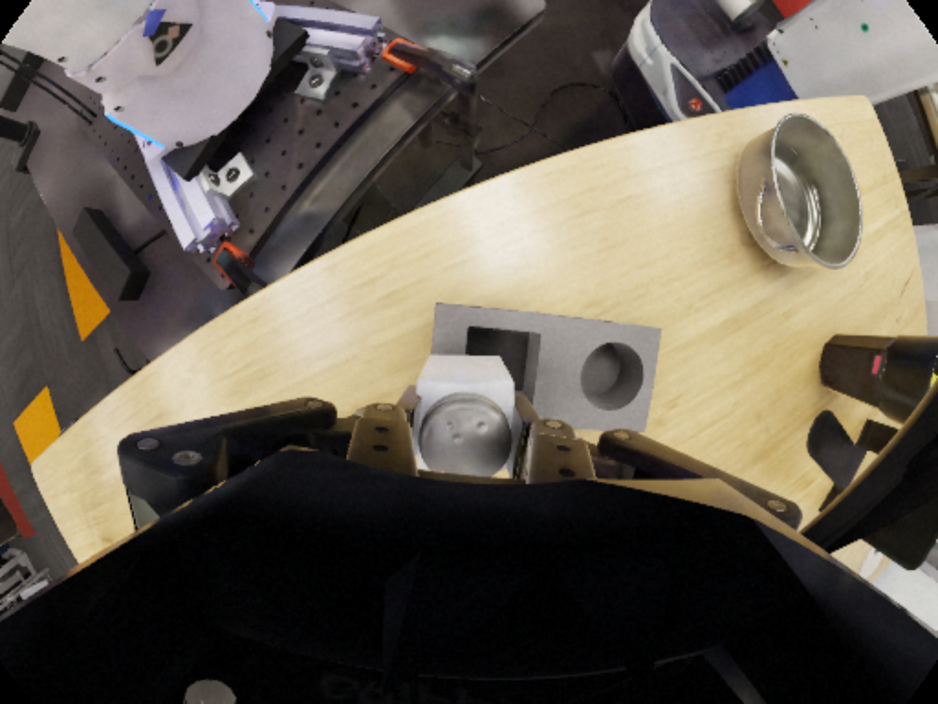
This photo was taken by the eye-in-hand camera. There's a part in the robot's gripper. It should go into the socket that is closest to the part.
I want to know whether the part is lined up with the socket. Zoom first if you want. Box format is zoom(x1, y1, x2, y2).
zoom(330, 270, 570, 510)
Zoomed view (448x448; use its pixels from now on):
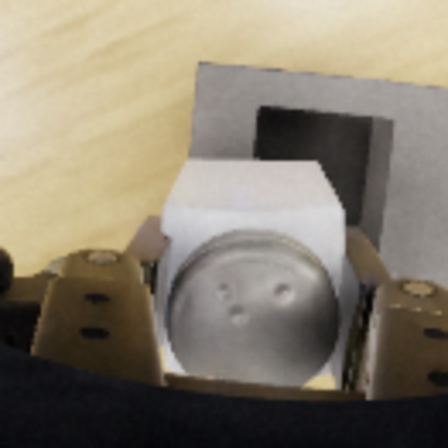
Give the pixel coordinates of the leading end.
[251, 225]
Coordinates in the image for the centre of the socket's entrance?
[319, 181]
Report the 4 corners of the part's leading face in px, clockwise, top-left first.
[185, 158], [318, 160], [314, 289], [186, 287]
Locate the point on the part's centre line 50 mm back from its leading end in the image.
[251, 294]
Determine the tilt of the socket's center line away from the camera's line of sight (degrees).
11°
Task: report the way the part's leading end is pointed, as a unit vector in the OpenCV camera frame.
[-0.01, -0.16, 0.99]
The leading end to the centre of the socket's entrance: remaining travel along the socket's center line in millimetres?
Unclear when looking along the axis: probably 5 to 26 mm. A side view would help.
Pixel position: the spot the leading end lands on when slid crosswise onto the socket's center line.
[324, 189]
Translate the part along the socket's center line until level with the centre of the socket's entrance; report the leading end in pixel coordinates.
[251, 216]
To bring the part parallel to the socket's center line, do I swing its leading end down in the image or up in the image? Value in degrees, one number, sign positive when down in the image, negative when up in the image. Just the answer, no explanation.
+2
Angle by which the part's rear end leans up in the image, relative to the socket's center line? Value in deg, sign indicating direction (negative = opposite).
-2
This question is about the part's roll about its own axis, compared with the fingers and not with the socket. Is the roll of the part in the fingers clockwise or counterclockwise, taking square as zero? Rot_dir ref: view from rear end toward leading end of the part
Counterclockwise
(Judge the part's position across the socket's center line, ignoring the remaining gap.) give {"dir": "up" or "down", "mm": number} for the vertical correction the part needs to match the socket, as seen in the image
{"dir": "up", "mm": 9.4}
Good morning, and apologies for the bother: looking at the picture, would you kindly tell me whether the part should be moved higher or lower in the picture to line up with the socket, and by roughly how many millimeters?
Higher, by 9.4 mm
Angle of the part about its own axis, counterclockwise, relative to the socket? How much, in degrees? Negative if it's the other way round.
+5
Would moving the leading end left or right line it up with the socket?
Right
